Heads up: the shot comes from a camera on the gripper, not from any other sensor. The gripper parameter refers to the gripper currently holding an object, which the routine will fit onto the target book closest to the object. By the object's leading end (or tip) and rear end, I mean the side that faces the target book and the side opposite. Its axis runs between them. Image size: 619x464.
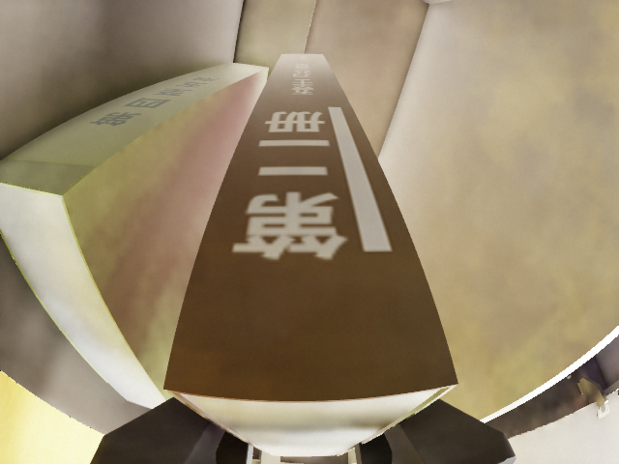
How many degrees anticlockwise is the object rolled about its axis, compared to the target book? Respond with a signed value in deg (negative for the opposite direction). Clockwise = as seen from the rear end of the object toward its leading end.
+6
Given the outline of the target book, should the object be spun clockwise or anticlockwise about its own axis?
Clockwise
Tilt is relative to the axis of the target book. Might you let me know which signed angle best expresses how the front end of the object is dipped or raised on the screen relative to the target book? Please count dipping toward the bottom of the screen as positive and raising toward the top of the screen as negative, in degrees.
+11°
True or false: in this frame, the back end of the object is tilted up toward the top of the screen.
True
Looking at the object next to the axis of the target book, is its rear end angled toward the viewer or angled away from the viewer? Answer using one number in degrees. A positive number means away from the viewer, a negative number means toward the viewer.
-4
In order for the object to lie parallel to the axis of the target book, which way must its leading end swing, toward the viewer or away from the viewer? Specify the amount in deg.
4° toward
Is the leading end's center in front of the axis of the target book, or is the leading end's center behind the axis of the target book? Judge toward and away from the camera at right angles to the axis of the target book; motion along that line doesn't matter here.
In front
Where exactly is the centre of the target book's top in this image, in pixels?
(223, 199)
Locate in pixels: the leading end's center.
(271, 212)
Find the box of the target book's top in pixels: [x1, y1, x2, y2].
[62, 66, 269, 425]
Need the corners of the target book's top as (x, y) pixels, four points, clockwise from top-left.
(62, 194), (269, 66), (249, 200), (180, 425)
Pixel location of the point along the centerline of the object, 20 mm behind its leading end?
(303, 211)
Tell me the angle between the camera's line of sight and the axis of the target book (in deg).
78
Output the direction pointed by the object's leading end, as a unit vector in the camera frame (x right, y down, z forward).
[-1.00, 0.01, -0.03]
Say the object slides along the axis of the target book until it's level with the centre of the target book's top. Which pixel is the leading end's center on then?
(215, 201)
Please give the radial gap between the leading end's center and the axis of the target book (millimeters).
25.6
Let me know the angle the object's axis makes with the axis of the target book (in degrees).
12
